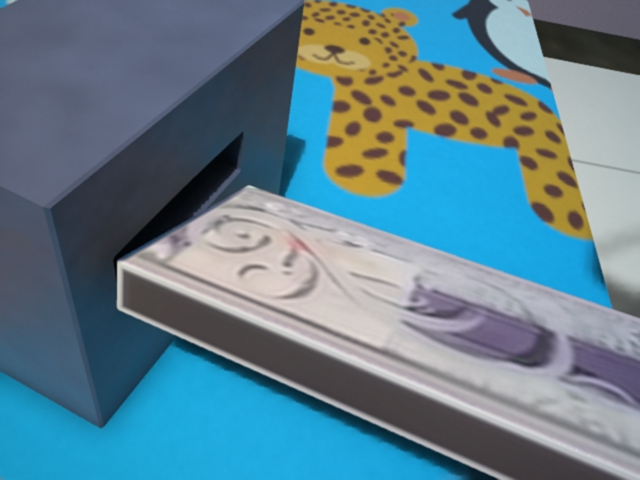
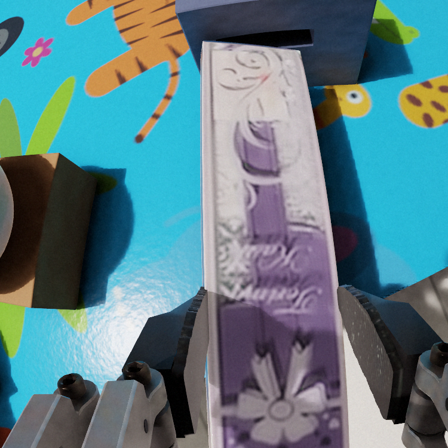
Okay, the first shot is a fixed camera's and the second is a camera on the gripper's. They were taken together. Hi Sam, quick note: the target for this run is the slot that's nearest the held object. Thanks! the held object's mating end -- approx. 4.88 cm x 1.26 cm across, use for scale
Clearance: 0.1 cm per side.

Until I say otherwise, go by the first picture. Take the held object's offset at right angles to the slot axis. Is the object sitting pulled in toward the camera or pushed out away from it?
Pulled in toward the camera, 5 mm.

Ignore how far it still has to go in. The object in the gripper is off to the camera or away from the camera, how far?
To the camera, 5 mm.

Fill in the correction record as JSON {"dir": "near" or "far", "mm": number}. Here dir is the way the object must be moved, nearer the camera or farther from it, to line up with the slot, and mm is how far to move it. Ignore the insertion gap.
{"dir": "far", "mm": 5}

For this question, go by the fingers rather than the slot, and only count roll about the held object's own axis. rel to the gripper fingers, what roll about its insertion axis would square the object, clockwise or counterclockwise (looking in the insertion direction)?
counterclockwise

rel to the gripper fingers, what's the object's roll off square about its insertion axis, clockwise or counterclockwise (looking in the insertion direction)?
clockwise

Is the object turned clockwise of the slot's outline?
Yes.

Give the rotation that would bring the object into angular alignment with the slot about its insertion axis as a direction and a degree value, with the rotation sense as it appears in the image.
anticlockwise 18 deg

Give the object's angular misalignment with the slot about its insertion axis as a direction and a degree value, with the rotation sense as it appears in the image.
clockwise 18 deg

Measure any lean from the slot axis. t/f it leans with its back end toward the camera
true

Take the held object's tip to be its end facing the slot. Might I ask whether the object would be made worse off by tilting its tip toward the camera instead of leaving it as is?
No

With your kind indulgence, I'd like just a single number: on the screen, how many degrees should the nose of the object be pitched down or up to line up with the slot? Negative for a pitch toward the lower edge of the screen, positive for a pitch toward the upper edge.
+4°

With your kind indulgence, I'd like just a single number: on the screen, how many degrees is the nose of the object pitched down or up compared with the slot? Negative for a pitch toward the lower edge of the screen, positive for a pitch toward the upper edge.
-4°

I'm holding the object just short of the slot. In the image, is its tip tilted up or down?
Down

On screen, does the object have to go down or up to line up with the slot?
Up
